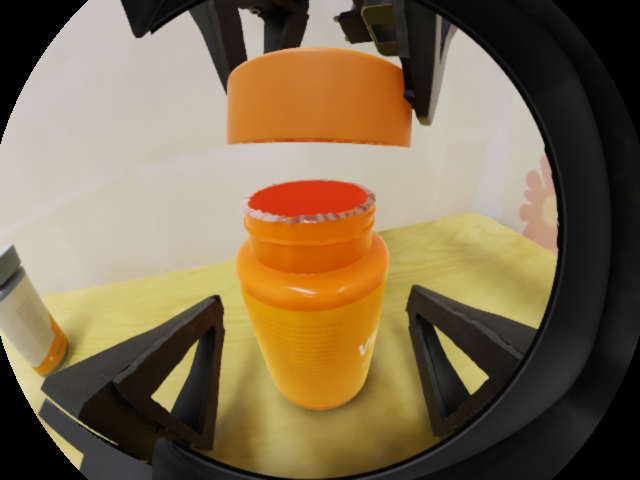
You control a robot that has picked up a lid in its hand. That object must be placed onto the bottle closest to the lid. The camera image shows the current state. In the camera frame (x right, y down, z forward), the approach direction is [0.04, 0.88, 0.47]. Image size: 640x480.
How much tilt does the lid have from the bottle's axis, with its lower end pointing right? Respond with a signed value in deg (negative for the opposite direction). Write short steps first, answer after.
Lower end at (318, 141)
10 mm back along its center line: (319, 107)
If it were straight, that would be at (317, 107)
The difference has a component of 2.2 px right
At about 3.65 px/mm, that's 2.2 / 3.65 = 0.6 mm
Its back end leans asin(0.6 / 10) = 3° that way, so its lower end points left
Final answer: -3
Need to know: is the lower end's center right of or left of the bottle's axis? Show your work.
Lower end at (318, 141), bottle at (308, 193)
Gap along the axis ≈ 15.3 mm
Pushed straight on, it lands at (320, 193)
Its miss has a component of 11.9 px right
Scale that way ≈ 3.36 px/mm
Offset = 11.9 / 3.36 = 3.5 mm
Final answer: Right
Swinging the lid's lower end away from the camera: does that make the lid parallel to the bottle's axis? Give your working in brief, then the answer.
If it were straight, the lid would be seen about 86° from end-on
It's seen about 91° from end-on
Its back end leans 91 - 86 = 5° away from the camera, so its lower end points towards the camera
Final answer: Yes
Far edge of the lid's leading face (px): (316, 142)
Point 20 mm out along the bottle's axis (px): (305, 125)
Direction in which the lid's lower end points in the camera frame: [-0.02, 0.91, 0.41]
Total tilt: 5°
